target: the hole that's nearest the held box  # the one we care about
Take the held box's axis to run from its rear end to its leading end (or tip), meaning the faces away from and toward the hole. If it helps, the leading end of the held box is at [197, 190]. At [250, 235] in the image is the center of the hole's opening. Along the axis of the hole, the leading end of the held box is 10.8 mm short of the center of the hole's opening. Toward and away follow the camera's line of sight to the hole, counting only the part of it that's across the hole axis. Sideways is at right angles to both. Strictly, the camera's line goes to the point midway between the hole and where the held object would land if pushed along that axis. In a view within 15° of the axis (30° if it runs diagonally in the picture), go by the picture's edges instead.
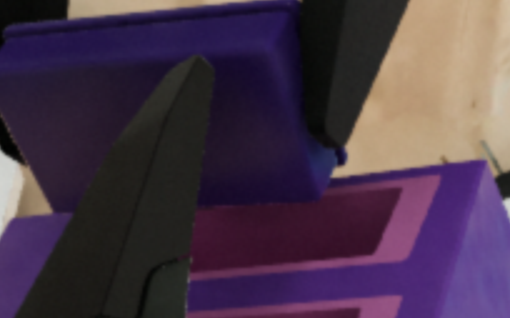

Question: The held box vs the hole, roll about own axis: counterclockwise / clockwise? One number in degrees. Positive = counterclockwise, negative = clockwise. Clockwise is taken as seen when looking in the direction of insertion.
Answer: 2
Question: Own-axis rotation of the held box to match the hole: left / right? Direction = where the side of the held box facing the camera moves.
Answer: Left
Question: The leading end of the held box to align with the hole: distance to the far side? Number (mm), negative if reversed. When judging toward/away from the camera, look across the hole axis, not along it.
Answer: -5.5
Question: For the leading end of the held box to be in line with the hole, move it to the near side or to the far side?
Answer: Near side
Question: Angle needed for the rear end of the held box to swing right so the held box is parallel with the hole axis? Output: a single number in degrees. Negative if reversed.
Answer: -8
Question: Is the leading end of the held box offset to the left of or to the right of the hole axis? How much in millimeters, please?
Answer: Left, 4.1 mm
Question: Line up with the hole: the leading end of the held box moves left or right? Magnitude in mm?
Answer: Right, 4.1 mm
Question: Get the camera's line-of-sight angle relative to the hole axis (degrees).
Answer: 56°
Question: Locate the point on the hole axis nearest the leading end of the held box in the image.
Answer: [224, 192]
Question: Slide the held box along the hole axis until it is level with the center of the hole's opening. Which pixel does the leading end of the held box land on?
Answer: [224, 232]
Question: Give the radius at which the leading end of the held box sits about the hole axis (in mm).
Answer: 6.8 mm
